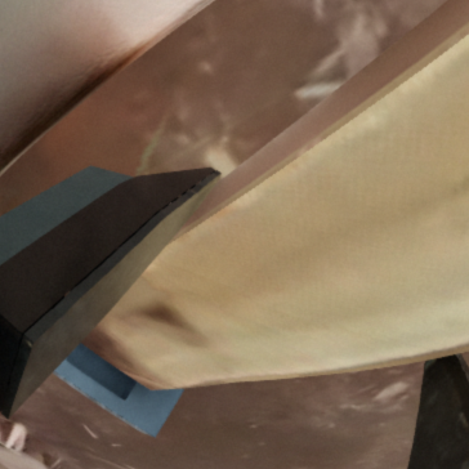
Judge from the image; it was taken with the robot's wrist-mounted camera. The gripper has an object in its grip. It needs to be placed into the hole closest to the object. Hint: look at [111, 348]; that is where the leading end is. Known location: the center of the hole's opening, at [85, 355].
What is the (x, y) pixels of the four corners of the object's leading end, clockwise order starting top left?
[71, 303], [163, 368], [150, 391], [55, 325]

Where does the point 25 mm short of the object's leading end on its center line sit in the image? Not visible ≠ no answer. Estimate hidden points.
[127, 345]

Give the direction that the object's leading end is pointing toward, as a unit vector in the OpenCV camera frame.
[-0.46, 0.42, 0.78]

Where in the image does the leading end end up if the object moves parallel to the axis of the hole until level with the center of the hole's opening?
[108, 349]

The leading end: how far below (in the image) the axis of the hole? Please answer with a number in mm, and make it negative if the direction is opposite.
-4.0

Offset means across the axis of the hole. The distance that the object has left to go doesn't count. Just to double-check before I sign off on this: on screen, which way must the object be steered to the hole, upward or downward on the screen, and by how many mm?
Downward, 4.0 mm

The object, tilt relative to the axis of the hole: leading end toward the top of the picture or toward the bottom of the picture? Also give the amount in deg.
1.0° down

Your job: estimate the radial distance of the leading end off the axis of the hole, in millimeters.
12.9
